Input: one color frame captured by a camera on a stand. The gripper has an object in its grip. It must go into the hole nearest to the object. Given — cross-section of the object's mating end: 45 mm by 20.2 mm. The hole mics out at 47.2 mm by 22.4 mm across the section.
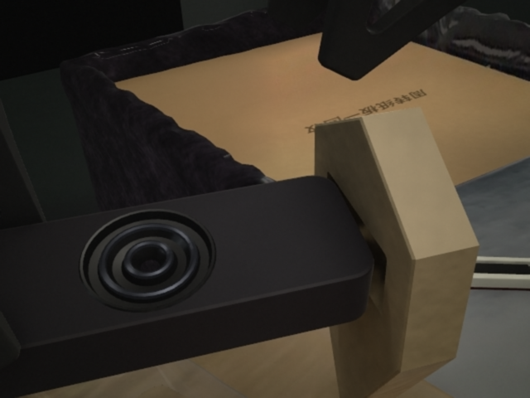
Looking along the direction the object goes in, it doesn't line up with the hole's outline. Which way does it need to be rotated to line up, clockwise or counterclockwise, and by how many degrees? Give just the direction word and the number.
counterclockwise 8
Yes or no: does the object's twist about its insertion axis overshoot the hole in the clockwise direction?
Yes
